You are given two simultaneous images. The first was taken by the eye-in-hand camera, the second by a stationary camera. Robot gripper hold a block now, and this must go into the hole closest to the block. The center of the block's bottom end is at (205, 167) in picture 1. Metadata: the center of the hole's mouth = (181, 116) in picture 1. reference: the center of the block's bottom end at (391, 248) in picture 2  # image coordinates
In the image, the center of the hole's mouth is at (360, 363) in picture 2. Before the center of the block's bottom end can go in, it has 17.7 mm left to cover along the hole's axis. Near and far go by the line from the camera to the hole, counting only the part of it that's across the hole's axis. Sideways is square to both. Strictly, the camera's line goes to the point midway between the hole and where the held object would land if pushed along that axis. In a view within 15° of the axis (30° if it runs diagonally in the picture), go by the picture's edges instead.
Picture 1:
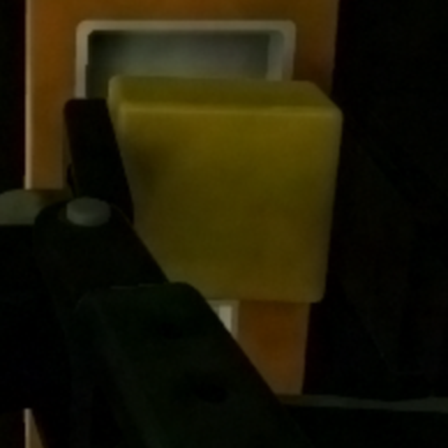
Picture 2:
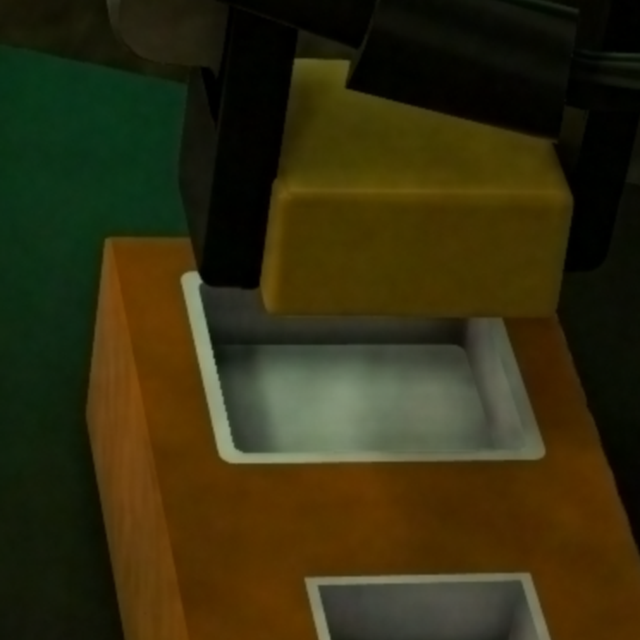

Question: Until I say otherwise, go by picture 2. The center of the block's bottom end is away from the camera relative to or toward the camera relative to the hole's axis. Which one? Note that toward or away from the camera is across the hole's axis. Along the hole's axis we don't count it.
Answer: toward

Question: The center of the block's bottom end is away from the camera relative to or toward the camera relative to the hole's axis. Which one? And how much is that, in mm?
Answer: toward, 1.3 mm

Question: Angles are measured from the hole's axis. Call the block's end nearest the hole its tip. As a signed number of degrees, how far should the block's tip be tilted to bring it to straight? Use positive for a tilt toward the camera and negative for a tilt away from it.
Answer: -4°

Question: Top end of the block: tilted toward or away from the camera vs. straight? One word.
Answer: away

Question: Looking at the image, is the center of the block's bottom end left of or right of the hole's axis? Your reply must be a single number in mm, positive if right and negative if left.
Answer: 1.3

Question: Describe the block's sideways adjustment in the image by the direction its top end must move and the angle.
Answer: Right, 2°

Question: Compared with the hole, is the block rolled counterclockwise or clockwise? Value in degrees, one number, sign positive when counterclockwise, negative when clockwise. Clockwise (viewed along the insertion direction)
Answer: -2
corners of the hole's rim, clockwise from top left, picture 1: (87, 29), (285, 29), (271, 198), (83, 198)
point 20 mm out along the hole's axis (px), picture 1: (202, 164)
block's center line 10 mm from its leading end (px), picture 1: (216, 190)
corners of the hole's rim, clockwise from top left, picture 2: (196, 280), (474, 281), (529, 449), (235, 453)
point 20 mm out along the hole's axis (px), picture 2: (383, 222)
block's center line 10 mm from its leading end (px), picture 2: (401, 171)
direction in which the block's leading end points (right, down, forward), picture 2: [-0.14, 0.83, 0.53]
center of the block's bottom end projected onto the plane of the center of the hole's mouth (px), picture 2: (370, 372)
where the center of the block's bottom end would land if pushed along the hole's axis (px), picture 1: (186, 124)

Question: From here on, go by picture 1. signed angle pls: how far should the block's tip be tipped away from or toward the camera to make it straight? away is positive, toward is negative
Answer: -4°
